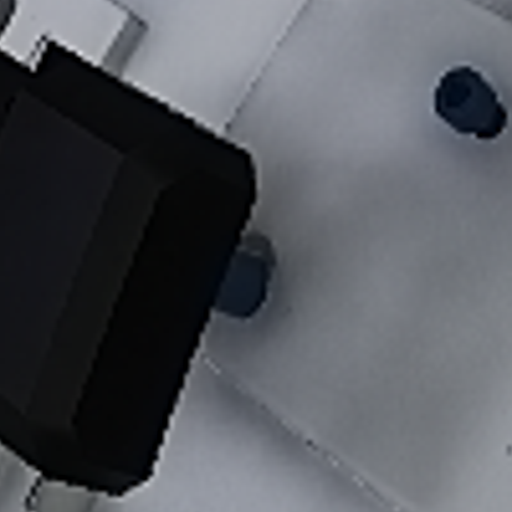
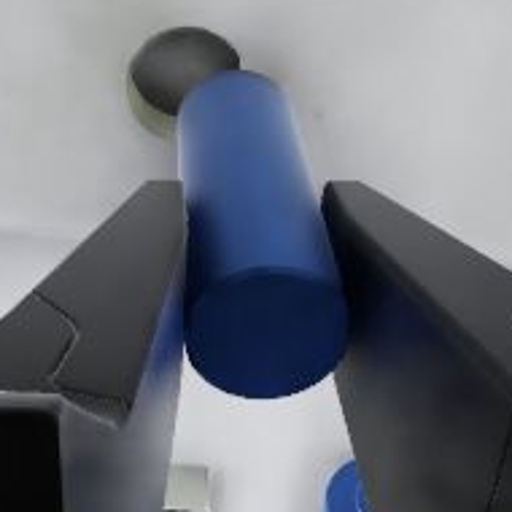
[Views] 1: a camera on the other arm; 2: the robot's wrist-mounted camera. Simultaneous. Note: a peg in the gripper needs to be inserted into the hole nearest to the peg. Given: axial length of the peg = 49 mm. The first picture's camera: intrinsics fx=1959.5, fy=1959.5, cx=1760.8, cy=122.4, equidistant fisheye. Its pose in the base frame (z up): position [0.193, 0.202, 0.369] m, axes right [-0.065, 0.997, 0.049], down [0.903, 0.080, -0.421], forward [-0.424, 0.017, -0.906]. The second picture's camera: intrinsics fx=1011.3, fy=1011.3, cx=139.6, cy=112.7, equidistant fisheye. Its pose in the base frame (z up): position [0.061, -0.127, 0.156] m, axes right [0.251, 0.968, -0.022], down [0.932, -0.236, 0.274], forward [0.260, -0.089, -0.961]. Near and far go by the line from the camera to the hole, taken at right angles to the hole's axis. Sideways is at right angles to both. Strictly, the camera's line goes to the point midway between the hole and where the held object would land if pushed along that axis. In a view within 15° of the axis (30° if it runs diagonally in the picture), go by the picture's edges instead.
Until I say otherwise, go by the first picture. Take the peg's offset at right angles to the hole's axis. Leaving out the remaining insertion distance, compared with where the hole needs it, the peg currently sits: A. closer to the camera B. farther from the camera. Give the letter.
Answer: A
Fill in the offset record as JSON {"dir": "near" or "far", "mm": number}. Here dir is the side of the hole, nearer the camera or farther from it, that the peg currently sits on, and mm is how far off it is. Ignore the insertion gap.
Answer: {"dir": "near", "mm": 7}
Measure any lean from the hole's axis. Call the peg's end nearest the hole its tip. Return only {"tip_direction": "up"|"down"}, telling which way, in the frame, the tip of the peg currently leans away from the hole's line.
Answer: {"tip_direction": "up"}
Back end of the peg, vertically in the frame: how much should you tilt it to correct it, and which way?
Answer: 8.2°, up
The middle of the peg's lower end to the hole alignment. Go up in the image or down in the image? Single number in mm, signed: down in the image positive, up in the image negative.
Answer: -4
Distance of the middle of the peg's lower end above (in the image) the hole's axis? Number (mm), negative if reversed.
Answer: -4
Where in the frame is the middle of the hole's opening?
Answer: x=247, y=266
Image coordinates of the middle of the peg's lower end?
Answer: x=245, y=285
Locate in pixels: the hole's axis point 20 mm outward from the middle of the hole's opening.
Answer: x=197, y=233
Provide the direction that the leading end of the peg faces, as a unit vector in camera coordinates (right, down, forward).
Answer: [-0.01, 0.29, 0.96]
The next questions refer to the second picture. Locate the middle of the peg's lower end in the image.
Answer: x=235, y=122
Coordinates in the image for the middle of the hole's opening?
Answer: x=187, y=86
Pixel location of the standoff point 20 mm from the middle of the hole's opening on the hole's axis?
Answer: x=190, y=127
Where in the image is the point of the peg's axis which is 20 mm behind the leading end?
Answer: x=246, y=192
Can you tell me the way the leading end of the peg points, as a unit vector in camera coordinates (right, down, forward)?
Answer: [0.02, -0.41, 0.91]
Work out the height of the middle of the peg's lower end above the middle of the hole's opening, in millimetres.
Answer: 4
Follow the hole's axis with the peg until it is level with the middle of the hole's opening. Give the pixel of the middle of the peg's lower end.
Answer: x=233, y=113
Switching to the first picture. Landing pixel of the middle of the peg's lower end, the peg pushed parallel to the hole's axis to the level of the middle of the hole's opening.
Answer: x=256, y=291
